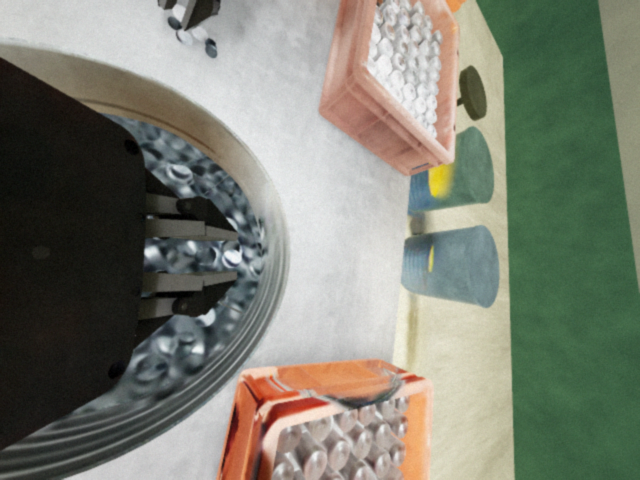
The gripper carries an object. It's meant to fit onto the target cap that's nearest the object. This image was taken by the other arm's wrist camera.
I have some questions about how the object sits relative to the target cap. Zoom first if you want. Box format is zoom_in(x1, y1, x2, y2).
zoom_in(150, 0, 250, 100)
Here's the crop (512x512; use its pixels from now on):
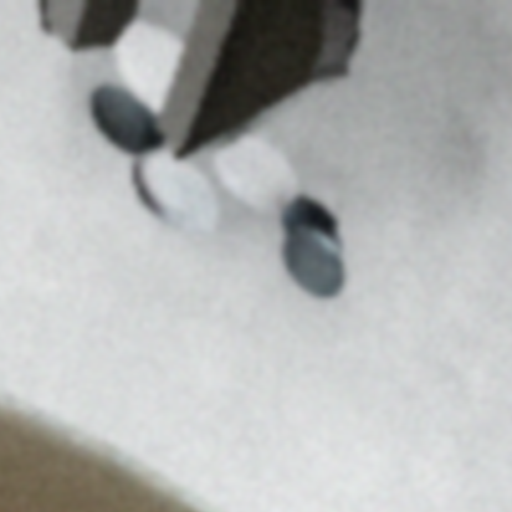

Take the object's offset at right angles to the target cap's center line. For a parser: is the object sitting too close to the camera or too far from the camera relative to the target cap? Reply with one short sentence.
It is too far from the camera.

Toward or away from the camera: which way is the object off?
Away from the camera

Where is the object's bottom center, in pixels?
[162, 76]

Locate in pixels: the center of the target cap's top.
[176, 187]

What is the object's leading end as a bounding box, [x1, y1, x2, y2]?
[115, 29, 208, 121]

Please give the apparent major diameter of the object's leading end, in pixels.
114 px

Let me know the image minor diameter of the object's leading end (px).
66 px

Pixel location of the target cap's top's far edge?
[178, 154]

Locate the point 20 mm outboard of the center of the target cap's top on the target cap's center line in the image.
[181, 119]

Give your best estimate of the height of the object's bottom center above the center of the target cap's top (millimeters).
22.8 mm

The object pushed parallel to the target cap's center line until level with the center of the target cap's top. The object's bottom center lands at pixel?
[158, 157]
